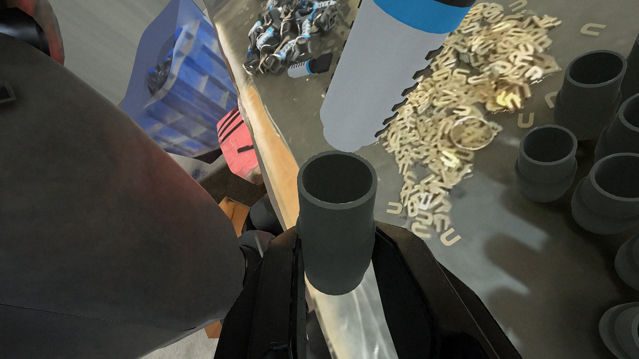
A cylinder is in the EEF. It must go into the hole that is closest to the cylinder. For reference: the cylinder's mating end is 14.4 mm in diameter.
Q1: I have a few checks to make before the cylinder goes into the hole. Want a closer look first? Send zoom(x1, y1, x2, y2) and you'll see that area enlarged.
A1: zoom(160, 0, 490, 330)
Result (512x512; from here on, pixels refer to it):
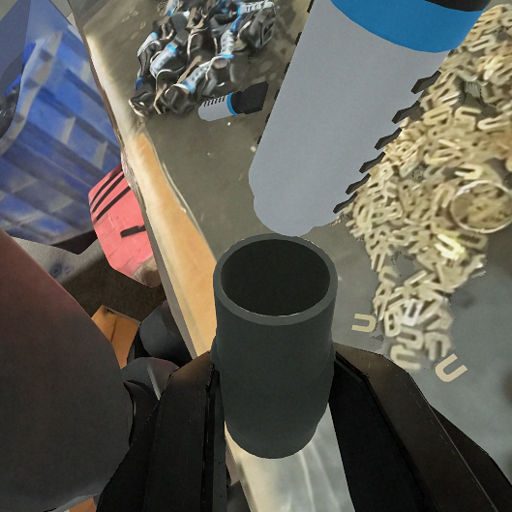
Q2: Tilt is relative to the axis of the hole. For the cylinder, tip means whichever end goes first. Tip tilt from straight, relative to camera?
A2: 9° away from the camera.
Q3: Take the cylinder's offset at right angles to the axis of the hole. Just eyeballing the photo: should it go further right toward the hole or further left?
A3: It should go further left.
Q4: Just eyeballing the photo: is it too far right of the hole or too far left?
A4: It's too far right.
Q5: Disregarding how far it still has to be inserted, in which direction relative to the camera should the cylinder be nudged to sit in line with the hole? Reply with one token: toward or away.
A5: toward
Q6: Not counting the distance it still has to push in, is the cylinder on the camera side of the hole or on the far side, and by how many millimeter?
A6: On the far side, 2.4 mm.
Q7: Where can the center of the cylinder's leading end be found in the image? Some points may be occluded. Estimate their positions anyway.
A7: (284, 210)
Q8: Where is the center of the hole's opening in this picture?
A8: (275, 272)
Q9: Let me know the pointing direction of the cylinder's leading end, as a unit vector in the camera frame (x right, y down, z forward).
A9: [-0.28, 0.55, 0.79]
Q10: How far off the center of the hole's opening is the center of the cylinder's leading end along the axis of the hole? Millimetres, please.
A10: 10.9 mm
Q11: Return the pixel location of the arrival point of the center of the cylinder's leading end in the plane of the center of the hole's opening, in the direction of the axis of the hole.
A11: (283, 262)
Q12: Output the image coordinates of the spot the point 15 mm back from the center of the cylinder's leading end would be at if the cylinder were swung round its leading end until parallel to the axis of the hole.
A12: (287, 116)
